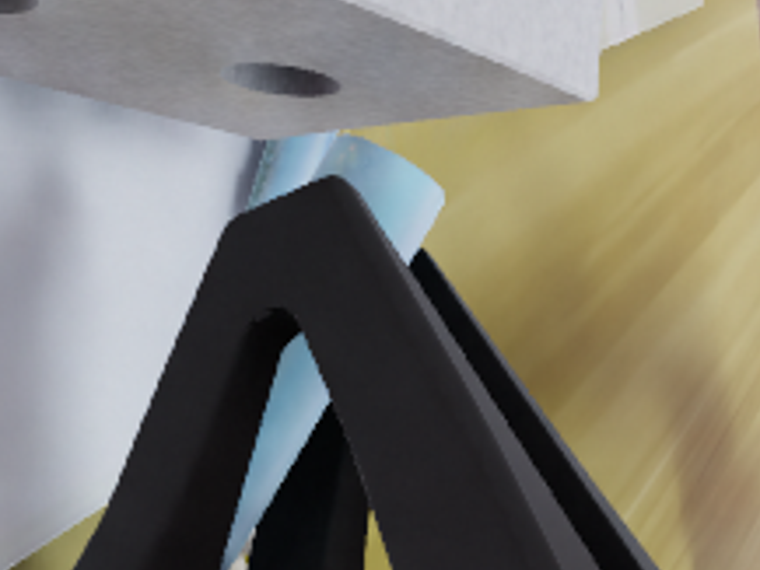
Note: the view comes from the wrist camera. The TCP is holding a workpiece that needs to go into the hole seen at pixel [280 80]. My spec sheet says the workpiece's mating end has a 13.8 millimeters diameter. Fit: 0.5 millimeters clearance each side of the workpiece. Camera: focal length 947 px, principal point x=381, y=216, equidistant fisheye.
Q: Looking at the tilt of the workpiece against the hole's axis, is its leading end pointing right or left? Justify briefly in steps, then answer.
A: Leading end at x=391, y=166
10 mm back along its center line: x=345, y=245
If it were straight, that would be at x=381, y=257
The difference has a component of 38.0 px left
At about 9.31 px/mm, that's 38.0 / 9.31 = 4.1 mm
Its tail end leans asin(4.1 / 10) = 24° that way, so its leading end points right
So: right

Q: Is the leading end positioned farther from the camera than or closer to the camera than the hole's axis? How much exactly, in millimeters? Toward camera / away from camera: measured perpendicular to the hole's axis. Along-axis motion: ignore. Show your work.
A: Leading end at x=391, y=166, hole at x=280, y=80
Gap along the axis ≈ 10.3 mm
Pushed straight in, it lands at x=401, y=75
Its miss has a component of 19.6 px closer to the camera
Scale that way ≈ 2.17 px/mm
Offset = 19.6 / 2.17 = 9.0 mm
So: 9.0 mm closer

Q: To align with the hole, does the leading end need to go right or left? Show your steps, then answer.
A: Leading end at x=391, y=166, hole at x=280, y=80
Gap along the axis ≈ 10.3 mm
Pushed straight in, it lands at x=401, y=75
Its miss has a component of 119.6 px right
Scale that way ≈ 8.68 px/mm
Offset = 119.6 / 8.68 = 13.8 mm
So: left
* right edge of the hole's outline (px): x=341, y=88
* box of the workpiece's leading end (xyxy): [337, 131, 446, 200]
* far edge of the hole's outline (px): x=282, y=95
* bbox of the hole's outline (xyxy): [218, 63, 341, 96]
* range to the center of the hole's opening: 11.4 cm
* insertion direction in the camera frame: [0.11, -0.99, 0.11]
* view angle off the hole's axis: 76 degrees
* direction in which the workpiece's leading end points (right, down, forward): [0.50, -0.85, 0.16]
